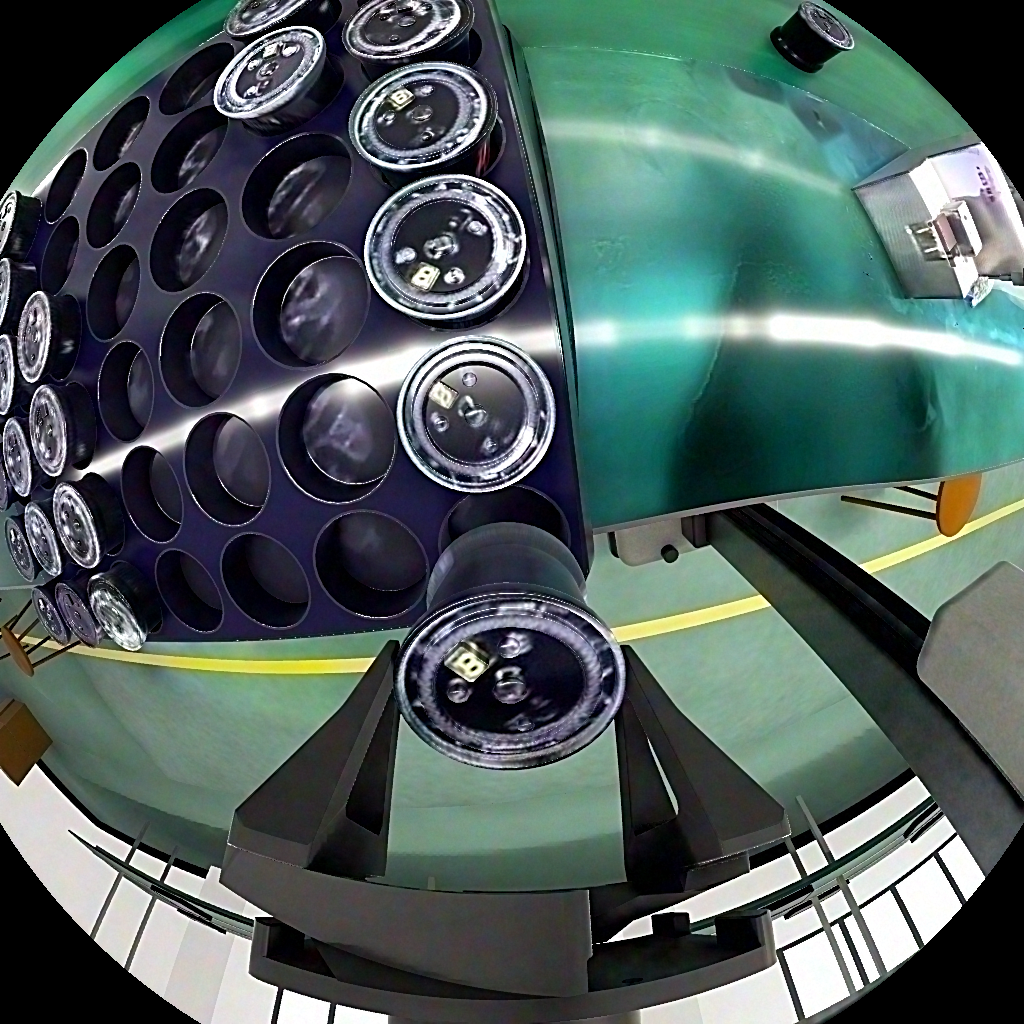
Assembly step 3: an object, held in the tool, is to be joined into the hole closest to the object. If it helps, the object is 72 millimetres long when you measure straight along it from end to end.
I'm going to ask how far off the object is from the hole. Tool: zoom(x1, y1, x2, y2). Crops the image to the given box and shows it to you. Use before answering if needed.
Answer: zoom(320, 420, 750, 850)
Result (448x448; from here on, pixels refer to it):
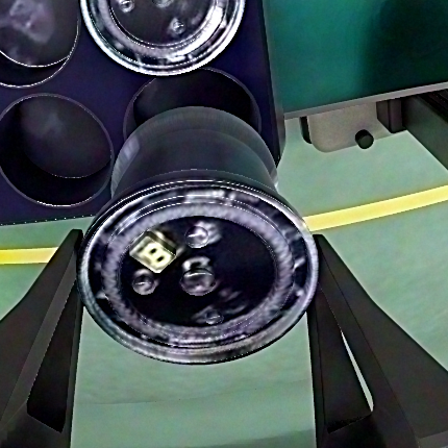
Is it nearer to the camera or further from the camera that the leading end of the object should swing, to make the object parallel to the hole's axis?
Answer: nearer
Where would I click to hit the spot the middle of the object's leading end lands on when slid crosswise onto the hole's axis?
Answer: (193, 183)
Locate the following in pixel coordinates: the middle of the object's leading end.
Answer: (194, 182)
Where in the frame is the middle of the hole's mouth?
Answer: (192, 131)
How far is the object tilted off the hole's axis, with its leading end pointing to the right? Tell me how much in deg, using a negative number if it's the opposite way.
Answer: 0
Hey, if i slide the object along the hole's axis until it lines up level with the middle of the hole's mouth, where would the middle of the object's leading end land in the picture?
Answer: (193, 130)
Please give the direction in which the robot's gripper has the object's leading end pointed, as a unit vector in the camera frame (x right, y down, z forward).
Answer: [-0.03, -0.24, 0.97]
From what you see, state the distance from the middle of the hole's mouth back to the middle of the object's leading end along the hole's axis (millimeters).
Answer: 54.6
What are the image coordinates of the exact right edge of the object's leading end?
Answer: (274, 179)
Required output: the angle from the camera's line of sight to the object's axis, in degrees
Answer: 26
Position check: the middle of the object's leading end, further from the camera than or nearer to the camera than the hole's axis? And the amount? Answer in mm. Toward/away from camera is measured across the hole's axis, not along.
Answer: 0.4 mm nearer
